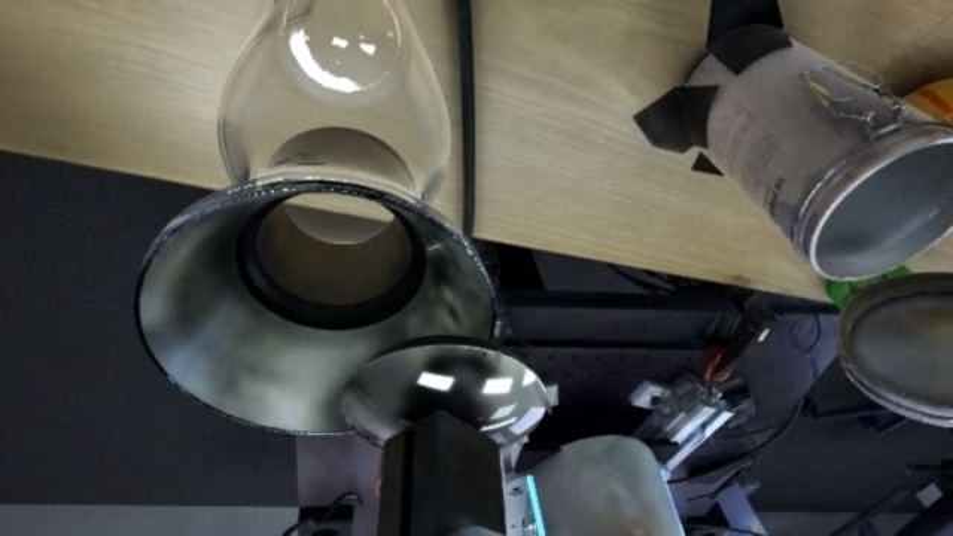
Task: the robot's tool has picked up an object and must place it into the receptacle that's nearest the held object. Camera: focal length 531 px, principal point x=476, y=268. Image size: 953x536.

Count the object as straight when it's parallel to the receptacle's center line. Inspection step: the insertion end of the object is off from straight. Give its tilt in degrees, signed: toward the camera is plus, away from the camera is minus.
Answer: 5°
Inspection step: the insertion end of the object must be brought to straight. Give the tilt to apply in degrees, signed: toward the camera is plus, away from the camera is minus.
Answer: -5°
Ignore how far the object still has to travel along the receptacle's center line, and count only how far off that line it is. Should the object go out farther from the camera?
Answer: No
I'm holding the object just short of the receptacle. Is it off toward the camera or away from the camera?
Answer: It's off away from the camera.
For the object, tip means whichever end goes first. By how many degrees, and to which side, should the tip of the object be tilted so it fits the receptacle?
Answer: 6° to the left
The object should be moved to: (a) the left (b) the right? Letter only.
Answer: a
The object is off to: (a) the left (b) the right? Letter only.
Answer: b
